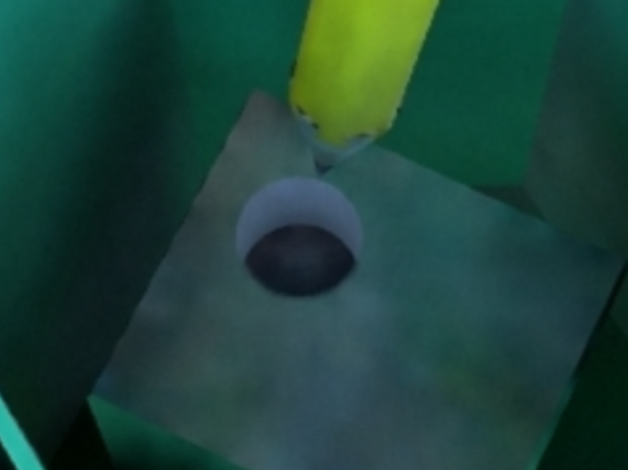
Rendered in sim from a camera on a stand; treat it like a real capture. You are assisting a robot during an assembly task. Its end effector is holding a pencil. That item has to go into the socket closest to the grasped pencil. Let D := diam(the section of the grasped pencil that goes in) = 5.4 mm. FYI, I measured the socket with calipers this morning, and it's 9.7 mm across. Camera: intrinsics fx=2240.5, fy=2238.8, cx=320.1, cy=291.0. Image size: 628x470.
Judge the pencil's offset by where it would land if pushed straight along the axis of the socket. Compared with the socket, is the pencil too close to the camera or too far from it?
Too far
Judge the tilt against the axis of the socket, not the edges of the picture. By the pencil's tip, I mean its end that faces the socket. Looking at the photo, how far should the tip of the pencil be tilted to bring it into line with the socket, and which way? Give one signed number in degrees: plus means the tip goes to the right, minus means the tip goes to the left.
6°
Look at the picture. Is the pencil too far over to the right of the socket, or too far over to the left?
right
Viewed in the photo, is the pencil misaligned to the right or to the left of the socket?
Right
